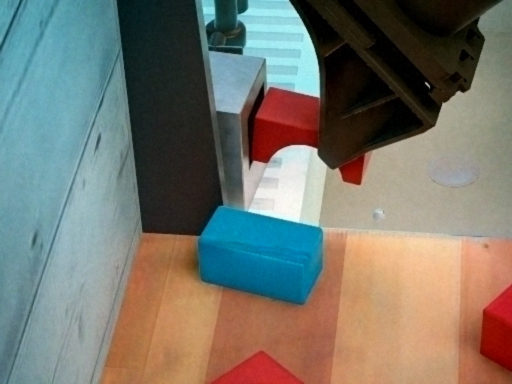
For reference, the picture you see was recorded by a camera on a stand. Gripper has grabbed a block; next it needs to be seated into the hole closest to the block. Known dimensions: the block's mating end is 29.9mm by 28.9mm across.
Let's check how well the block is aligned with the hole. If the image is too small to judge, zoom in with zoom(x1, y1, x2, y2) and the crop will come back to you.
zoom(200, 40, 360, 200)
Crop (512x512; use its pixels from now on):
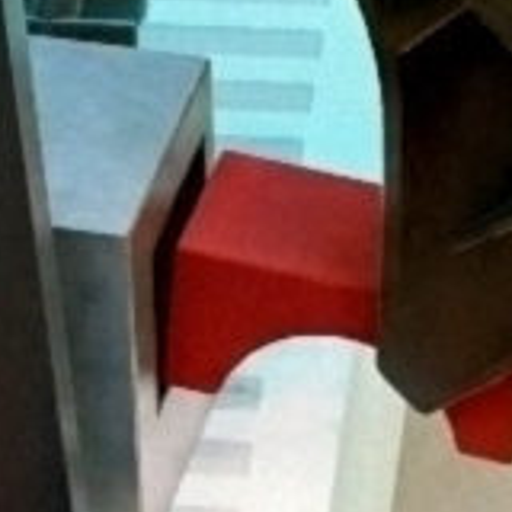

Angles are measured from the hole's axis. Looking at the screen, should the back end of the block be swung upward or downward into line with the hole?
upward

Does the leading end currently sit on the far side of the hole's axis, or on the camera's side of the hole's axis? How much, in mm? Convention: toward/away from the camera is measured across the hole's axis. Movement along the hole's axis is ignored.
Hard to tell from this view: somewhere between 7.0 mm to the camera's side and 3.0 mm to the far side. I'd look again from closer, or from another side.

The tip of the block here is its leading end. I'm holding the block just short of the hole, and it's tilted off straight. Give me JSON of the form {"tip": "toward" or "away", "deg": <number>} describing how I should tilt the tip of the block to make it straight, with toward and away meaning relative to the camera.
{"tip": "away", "deg": 3}

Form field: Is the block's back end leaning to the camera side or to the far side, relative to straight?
The back end leans 3° to the far side.
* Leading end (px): [192, 265]
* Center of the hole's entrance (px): [181, 274]
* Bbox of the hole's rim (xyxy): [152, 143, 208, 405]
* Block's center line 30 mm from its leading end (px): [367, 304]
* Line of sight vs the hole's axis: 77°
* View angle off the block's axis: 80°
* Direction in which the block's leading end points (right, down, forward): [-0.96, -0.22, 0.16]
